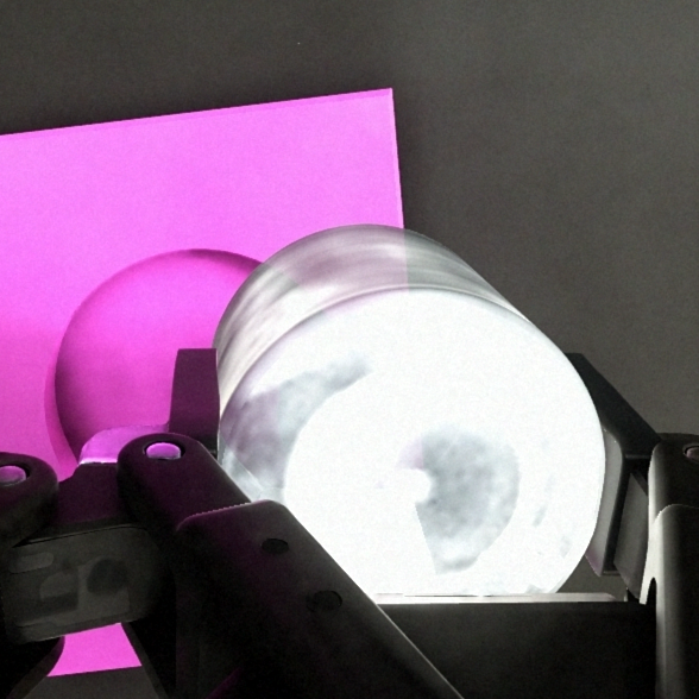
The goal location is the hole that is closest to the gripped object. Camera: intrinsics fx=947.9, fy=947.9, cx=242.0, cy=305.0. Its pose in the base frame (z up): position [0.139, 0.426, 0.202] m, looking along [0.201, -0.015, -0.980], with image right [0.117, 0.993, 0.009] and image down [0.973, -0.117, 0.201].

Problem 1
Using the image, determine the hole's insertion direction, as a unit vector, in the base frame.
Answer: [0.00, 0.00, -1.00]
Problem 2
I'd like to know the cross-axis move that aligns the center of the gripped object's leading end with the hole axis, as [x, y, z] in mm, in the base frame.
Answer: [3.2, -32.0, 0.0]
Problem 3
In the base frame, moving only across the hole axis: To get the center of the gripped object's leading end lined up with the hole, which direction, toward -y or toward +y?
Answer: -y
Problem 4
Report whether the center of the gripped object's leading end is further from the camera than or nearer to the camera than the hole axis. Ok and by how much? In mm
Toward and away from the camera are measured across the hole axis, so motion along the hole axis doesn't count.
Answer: nearer, 3 mm
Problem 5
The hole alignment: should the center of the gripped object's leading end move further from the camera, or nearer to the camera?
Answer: further
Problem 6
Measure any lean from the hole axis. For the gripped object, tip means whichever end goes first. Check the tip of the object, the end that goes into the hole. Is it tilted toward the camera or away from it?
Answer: Toward the camera
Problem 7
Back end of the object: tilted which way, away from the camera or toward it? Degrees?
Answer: Away from the camera, 4°
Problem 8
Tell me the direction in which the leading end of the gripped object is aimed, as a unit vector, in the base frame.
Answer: [-0.06, -0.01, -1.00]
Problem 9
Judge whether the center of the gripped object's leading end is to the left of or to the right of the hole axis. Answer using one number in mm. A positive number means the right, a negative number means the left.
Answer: 32
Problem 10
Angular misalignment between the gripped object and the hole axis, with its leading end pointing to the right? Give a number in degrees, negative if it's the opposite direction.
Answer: -1
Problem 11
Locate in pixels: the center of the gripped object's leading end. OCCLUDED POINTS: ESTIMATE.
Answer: (351, 382)
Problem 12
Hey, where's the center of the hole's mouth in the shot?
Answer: (191, 411)
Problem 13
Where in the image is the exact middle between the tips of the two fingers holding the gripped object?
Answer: (368, 389)
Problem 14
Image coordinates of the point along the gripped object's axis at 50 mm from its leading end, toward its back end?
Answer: (399, 499)
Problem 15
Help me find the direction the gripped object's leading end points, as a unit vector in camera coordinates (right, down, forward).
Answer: [-0.03, -0.26, 0.96]
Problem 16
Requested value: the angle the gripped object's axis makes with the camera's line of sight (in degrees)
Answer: 21°
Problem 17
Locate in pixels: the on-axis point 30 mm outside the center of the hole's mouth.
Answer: (183, 467)
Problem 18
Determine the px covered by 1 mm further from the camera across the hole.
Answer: 4.8
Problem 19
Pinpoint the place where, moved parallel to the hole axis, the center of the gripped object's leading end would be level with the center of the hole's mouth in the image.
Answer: (349, 378)
